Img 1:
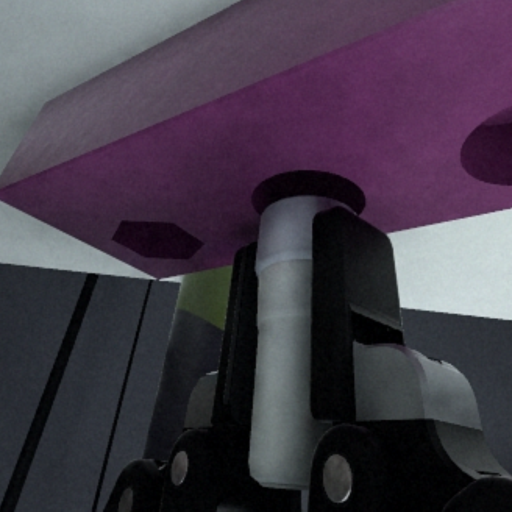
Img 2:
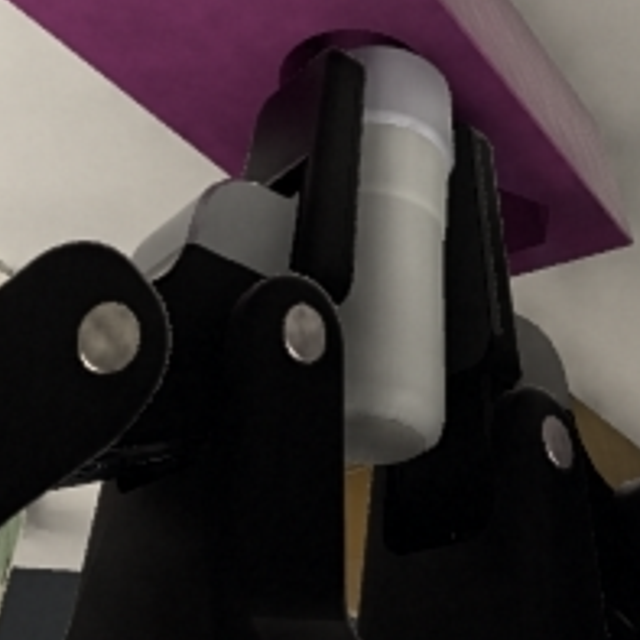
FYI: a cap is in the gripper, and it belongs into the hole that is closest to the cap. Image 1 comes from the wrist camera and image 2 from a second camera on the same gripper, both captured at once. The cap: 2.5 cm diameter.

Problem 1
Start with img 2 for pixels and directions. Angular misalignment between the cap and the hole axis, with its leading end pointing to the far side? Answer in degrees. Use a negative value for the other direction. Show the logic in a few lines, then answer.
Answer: If it were straight, the cap would be seen about 48° from end-on
It's seen about 49° from end-on
Its back end leans 49 - 48 = 1° to the far side, so its leading end points to the near side
Answer: -1
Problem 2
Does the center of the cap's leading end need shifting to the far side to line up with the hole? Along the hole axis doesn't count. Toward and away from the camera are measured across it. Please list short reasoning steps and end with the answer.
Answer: Img 2: leading end at (379, 94), hole at (355, 87)
Img 1: leading end at (309, 221), hole at (308, 203)
Let g be the gap along the axis, d the offset away from img 2's camera, and s the offset to the right in img 2
s ≈ 4.4 mm
In img 2 it looks 0.9 mm out along the axis: 0.74 g + 0.68 d - 0.02 s = 0.9
In img 1 it looks 0.5 mm across the axis (right is positive): -0.99 d - 0.16 s = 0.5
Solving: g = 2.5 mm, d = -1.2 mm
Answer: Yes
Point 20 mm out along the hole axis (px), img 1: (306, 282)
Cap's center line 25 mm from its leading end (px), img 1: (306, 324)
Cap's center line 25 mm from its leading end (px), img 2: (372, 224)
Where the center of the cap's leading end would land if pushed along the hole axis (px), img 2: (379, 84)
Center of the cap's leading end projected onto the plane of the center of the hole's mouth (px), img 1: (309, 212)
